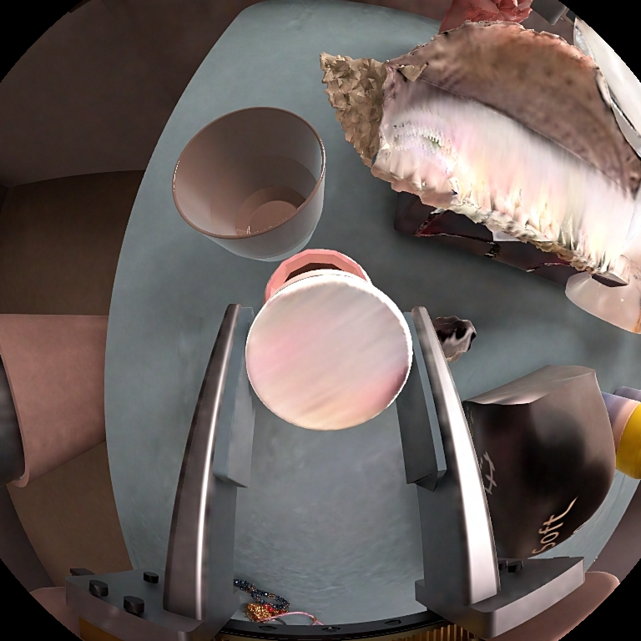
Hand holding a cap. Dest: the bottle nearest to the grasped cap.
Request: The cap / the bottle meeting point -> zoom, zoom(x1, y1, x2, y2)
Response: zoom(200, 210, 480, 490)
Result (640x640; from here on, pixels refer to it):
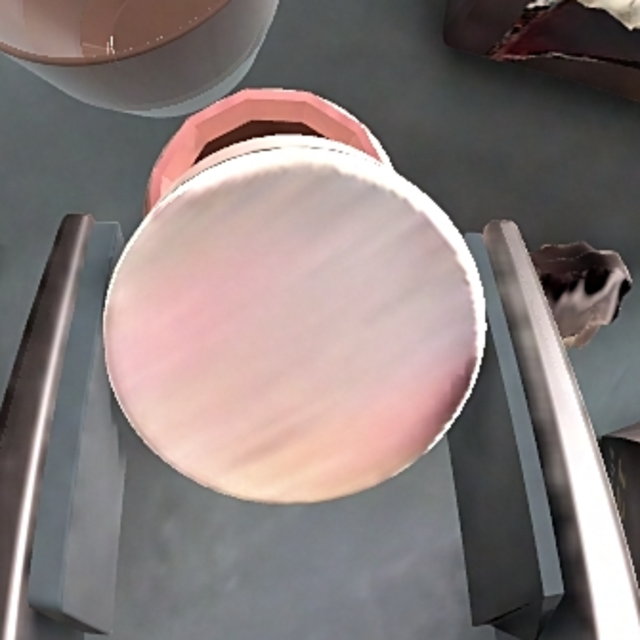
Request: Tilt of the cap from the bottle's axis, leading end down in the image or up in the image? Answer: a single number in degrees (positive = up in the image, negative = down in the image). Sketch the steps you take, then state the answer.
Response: Leading end at (288, 291)
10 mm back along its center line: (292, 320)
If it were straight, that would be at (289, 297)
The difference has a component of 23.2 px down in the image
At about 8.64 px/mm, that's 23.2 / 8.64 = 2.7 mm
Its rear end leans asin(2.7 / 10) = 16° that way, so its leading end points up in the image
Final answer: 16
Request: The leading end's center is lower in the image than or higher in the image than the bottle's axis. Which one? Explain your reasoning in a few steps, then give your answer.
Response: Leading end at (288, 291), bottle at (271, 208)
Gap along the axis ≈ 6.1 mm
Pushed straight on, it lands at (287, 288)
Its miss has a component of 80.0 px down in the image
Scale that way ≈ 7.15 px/mm
Offset = 80.0 / 7.15 = 11.2 mm
Final answer: Lower
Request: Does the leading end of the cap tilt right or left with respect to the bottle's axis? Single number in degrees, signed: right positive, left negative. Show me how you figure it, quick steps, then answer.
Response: Leading end at (288, 291)
10 mm back along its center line: (292, 320)
If it were straight, that would be at (289, 297)
The difference has a component of 4.0 px right
At about 8.69 px/mm, that's 4.0 / 8.69 = 0.5 mm
Its rear end leans asin(0.5 / 10) = 3° that way, so its leading end points left
Final answer: -3
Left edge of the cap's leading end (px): (132, 293)
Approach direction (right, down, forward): [0.01, -0.01, 1.00]
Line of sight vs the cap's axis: 20°
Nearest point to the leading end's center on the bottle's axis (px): (271, 206)
